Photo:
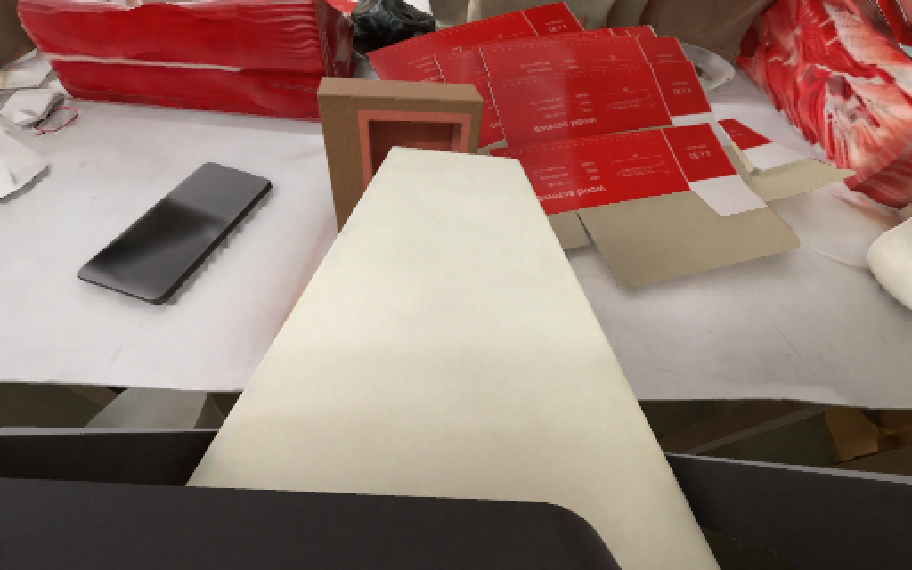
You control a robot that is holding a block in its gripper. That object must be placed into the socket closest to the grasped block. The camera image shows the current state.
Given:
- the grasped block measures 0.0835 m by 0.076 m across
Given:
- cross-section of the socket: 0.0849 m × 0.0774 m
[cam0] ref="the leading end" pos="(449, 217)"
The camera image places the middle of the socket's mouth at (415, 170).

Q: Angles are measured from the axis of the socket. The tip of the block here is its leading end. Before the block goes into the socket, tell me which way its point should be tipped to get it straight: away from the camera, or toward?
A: Toward
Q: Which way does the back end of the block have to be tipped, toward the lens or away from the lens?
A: Away from the lens
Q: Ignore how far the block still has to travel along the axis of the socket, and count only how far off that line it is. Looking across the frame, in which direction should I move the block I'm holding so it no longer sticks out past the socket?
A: To the left.
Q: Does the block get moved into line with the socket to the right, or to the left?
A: left
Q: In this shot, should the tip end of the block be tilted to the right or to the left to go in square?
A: It should be tilted to the left.
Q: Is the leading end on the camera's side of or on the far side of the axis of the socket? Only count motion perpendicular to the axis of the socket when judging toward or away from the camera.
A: Camera's side
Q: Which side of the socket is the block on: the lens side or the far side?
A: the lens side
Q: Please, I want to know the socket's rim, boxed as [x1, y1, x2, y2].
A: [367, 120, 462, 212]
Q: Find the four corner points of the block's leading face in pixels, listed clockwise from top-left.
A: (391, 145), (518, 158), (497, 275), (391, 266)
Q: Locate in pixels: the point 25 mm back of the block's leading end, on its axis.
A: (449, 233)
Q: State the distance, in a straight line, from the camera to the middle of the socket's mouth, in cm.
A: 34.8 cm
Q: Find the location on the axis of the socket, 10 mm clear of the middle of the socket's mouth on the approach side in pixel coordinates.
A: (416, 175)
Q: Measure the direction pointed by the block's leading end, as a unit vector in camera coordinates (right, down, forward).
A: [0.01, -0.55, 0.83]
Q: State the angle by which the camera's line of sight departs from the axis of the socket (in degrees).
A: 26
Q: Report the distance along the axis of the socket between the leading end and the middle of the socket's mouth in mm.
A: Unclear from this far: roughly 90 to 126 mm. A closer look would help.
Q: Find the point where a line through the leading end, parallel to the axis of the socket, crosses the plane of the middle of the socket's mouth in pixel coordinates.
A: (431, 149)
